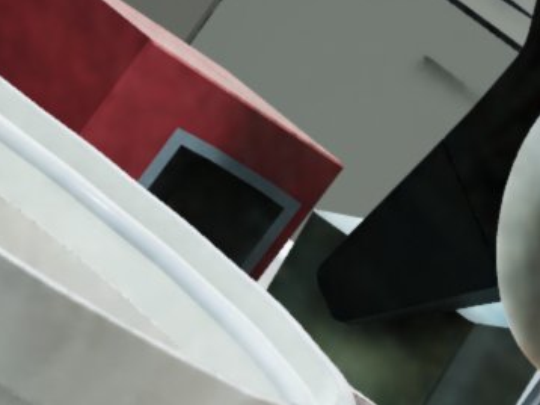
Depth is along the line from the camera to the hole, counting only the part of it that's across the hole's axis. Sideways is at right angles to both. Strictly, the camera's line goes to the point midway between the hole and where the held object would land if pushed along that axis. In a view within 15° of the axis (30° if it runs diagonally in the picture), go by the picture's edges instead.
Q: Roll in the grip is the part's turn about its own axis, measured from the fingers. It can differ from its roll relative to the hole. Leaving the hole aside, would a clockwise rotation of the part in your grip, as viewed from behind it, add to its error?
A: No

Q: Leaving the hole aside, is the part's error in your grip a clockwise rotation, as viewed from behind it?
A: No

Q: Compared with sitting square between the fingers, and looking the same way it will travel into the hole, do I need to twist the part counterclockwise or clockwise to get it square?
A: clockwise

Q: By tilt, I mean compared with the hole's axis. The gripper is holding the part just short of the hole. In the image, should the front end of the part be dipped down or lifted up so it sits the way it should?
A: up

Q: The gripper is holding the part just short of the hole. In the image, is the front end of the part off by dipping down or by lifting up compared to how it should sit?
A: down

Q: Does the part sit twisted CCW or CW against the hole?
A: It sits twisted 9° CCW.

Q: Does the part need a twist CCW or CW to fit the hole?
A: It needs a 9° twist CW.

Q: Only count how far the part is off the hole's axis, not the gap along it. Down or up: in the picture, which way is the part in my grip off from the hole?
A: up

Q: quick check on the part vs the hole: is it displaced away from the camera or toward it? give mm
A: toward the camera, 5.7 mm

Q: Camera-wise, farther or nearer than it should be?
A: Nearer

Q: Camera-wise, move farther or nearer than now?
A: Farther

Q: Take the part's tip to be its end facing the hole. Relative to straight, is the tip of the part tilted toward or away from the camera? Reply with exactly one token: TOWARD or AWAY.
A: TOWARD
